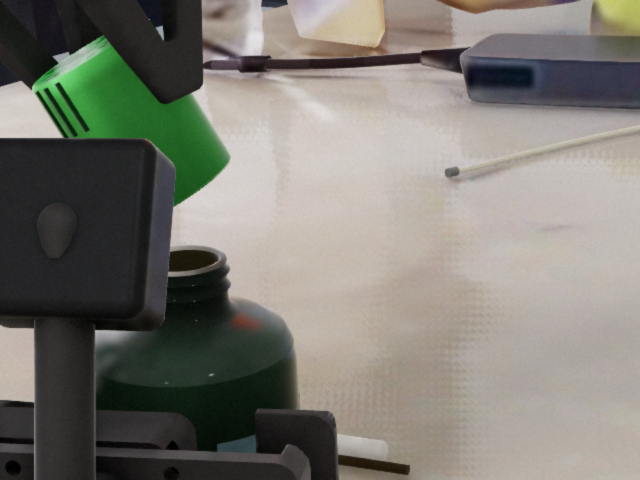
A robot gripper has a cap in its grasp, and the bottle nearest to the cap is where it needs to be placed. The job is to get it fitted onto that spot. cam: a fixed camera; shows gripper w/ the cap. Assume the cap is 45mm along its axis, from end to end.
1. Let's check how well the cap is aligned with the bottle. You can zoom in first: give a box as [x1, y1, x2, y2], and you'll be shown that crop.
[0, 30, 360, 390]
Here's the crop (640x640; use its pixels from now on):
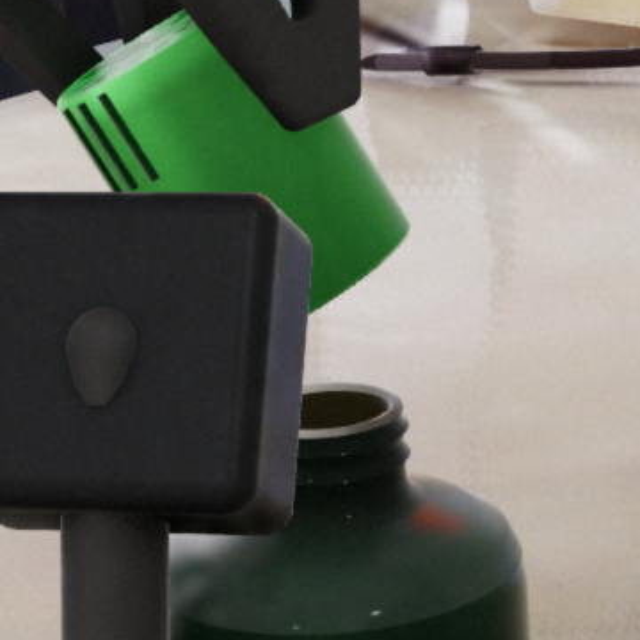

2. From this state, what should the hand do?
Tilt the cap's upper end 27° to the right and 3° toward the viewer, pivoting on its leading end. Shift the cap 0.07 cm away from the viewer. Then push it straight on.
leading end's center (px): (311, 285)
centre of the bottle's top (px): (324, 405)
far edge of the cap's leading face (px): (312, 259)
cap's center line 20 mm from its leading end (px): (243, 178)
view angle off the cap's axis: 79°
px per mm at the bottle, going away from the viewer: 2.0
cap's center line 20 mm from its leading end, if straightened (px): (301, 161)
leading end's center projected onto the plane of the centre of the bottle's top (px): (321, 407)
